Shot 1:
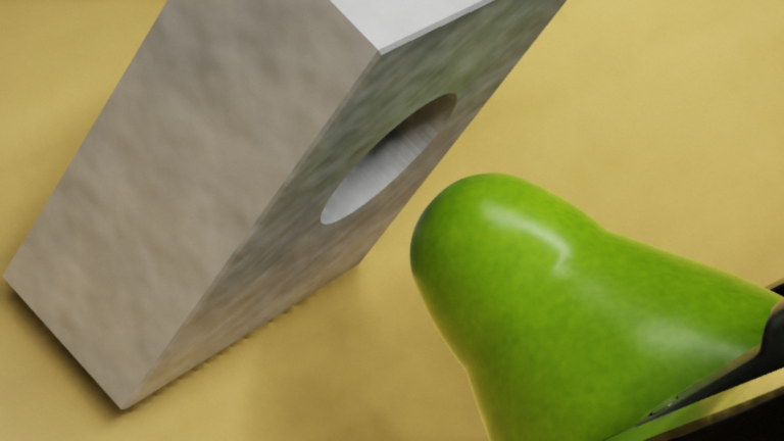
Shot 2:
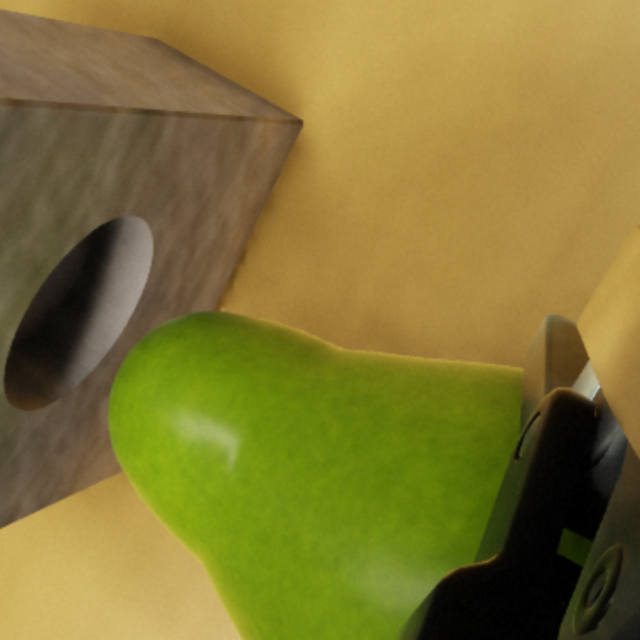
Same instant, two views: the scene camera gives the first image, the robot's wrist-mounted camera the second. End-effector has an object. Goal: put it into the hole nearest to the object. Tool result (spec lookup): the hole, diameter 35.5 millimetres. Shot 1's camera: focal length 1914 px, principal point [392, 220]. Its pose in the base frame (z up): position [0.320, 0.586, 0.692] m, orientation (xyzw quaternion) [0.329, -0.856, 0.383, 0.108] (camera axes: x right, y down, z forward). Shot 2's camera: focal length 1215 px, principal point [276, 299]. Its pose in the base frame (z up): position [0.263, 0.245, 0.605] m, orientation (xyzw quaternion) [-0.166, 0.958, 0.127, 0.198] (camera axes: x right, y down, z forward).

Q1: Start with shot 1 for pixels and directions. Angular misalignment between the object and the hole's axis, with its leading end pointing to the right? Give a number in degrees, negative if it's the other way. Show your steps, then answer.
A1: Leading end at [437, 199]
50 mm back along its center line: [624, 389]
If it were straight, that would be at [622, 391]
The difference has a component of 3.5 px to the right
At about 5.42 px/mm, that's 3.5 / 5.42 = 0.6 mm
Its back end leans asin(0.6 / 50) = 1° that way, so its leading end points to the left
So: -1

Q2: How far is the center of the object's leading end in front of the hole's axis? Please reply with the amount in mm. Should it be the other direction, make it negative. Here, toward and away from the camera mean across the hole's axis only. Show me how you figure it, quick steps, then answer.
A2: Shot 1: leading end at [437, 199], hole at [389, 159]
Shot 2: leading end at [135, 362], hole at [82, 314]
Let g be the gap along the axis, d the offset away from shot 1's camera, and s the offset to the right in shot 1
s ≈ 1.4 mm
In shot 1 it looks 11.9 mm out along the axis: 0.98 g + 0.2 d = 11.9
In shot 2 it looks 1.6 mm across the axis (down is positive): -0.97 d - 0.26 s = 1.6
Solving: g = 12.6 mm, d = -2.0 mm
So: +2.0
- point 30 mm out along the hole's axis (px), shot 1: [496, 271]
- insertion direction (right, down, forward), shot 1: [-0.68, -0.71, 0.18]
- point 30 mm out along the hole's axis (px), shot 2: [235, 415]
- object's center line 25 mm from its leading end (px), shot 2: [267, 450]
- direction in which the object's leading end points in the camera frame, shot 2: [-0.81, -0.51, 0.30]
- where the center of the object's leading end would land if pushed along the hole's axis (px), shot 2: [72, 320]
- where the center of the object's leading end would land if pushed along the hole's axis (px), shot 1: [393, 152]
